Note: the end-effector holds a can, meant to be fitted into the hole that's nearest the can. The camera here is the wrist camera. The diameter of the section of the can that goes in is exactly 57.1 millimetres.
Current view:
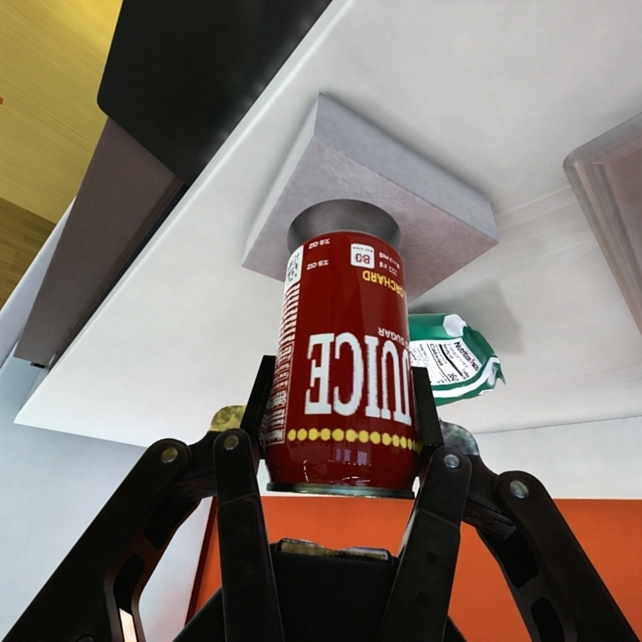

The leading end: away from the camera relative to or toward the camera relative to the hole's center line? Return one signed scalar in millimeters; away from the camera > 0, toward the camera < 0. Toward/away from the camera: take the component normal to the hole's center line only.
+1

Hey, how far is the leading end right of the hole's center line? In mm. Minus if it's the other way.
+1

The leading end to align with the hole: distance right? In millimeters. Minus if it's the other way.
-1

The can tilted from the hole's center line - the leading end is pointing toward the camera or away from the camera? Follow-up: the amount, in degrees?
3 degrees toward

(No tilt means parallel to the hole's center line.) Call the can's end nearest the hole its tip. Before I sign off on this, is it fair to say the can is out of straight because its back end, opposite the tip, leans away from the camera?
Yes
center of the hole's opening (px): (343, 245)
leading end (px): (345, 262)
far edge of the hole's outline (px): (342, 280)
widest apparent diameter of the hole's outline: 115 px
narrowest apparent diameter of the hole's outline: 81 px
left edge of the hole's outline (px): (287, 244)
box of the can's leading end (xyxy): [296, 228, 395, 289]
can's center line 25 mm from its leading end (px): (344, 305)
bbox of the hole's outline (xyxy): [287, 198, 401, 280]
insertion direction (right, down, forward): [0.07, -0.86, 0.51]
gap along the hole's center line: 10 mm
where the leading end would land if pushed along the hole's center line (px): (345, 247)
